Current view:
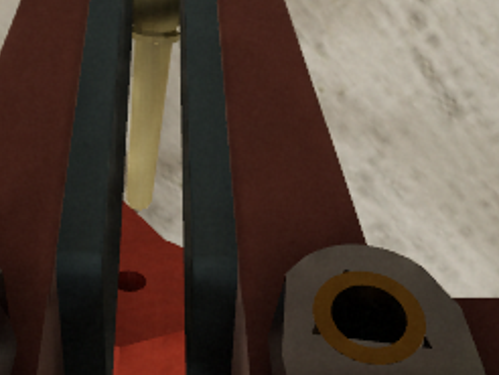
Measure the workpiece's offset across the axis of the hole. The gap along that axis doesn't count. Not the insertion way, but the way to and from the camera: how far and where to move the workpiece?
6.0 mm farther from the camera

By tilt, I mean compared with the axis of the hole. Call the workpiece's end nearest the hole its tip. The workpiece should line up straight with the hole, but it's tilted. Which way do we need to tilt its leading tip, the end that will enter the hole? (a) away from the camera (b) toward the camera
a

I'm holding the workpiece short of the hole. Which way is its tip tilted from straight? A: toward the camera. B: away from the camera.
A

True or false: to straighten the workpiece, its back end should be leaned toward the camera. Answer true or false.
true
